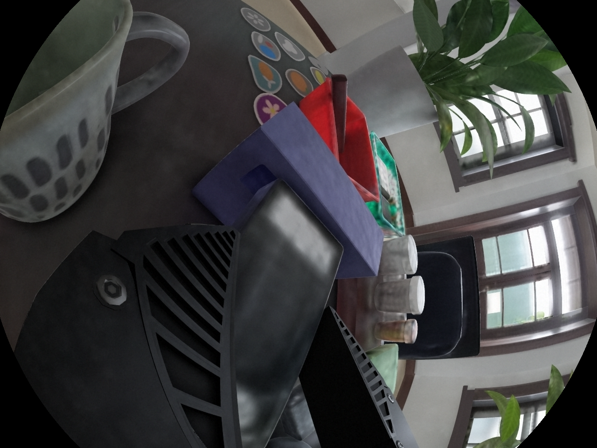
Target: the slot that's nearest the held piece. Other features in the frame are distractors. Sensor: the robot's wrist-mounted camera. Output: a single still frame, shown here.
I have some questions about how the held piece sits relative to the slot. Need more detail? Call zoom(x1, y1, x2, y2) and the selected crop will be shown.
zoom(120, 50, 450, 380)
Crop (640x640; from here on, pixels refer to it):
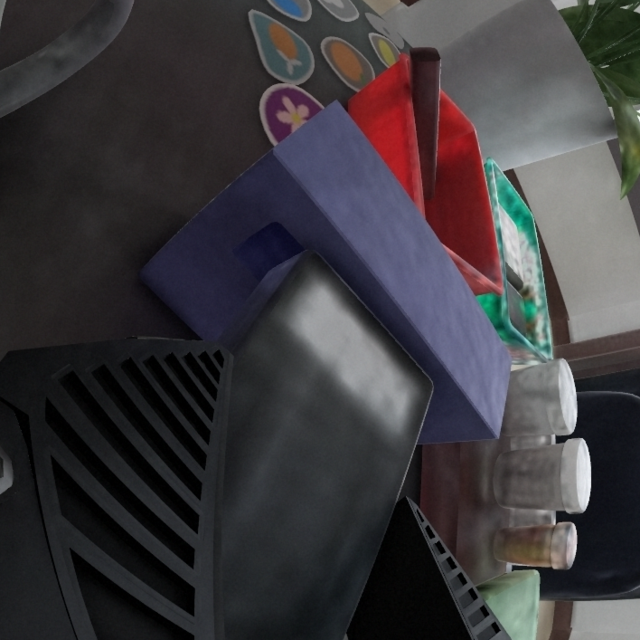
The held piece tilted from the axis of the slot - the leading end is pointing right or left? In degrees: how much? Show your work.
Leading end at (358, 326)
50 mm back along its center line: (275, 494)
If it were straight, that would be at (276, 496)
The difference has a component of 2.0 px left
At about 4.78 px/mm, that's 2.0 / 4.78 = 0.4 mm
Its back end leans asin(0.4 / 50) = 0° that way
Final answer: 0°
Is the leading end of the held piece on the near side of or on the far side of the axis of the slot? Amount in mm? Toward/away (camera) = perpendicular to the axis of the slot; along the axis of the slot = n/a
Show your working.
Leading end at (358, 326), slot at (326, 313)
Gap along the axis ≈ 1.8 mm
Pushed straight in, it lands at (360, 322)
Its miss has a component of 7.8 px to the near side
Scale that way ≈ 2.28 px/mm
Offset = 7.8 / 2.28 = 3.4 mm
Final answer: Near side, 3.4 mm
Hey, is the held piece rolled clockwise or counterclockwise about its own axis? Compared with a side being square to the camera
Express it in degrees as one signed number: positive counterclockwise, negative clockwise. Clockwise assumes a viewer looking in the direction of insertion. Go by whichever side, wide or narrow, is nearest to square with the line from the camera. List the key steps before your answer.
Across its leading end, its midline runs from (294, 254) to (410, 387)
Square to the camera, that would run from (272, 284) to (444, 369)
So it's rolled about 34° clockwise
Final answer: -34
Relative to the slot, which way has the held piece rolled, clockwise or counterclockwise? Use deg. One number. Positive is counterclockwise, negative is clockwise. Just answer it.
1
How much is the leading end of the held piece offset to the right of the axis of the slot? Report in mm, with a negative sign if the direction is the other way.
9.5
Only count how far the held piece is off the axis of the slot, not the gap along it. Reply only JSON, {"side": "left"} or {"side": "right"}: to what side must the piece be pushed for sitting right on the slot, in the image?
{"side": "left"}
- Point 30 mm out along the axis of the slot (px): (278, 400)
